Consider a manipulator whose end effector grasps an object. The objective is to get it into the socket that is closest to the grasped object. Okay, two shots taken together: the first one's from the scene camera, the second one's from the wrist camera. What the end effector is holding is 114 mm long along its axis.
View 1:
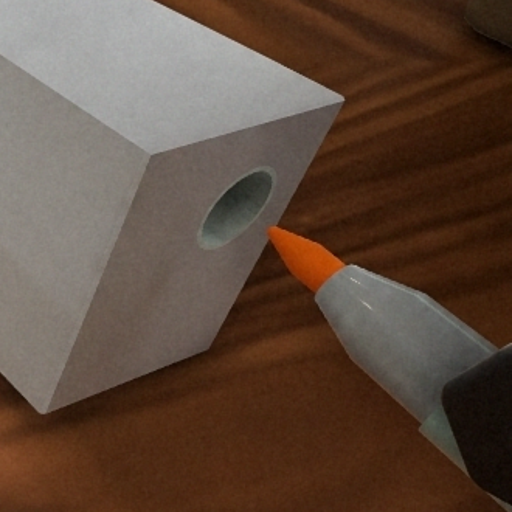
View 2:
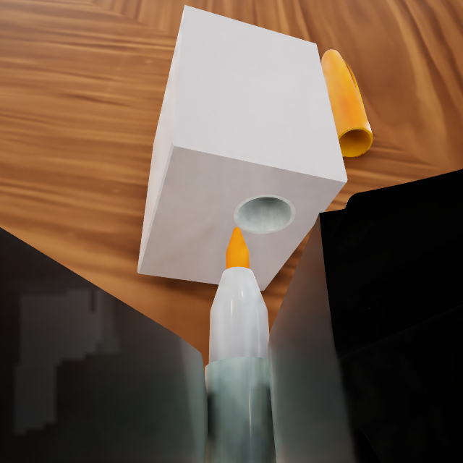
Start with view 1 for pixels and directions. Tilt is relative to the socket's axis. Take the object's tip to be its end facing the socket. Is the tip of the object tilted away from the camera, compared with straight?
No
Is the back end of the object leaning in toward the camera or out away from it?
away
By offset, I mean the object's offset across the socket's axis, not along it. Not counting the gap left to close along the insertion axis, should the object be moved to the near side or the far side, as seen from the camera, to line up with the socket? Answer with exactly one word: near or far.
far
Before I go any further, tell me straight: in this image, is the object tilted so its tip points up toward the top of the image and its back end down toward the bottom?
Yes
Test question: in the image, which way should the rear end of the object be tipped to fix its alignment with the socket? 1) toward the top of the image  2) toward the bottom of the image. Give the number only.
1
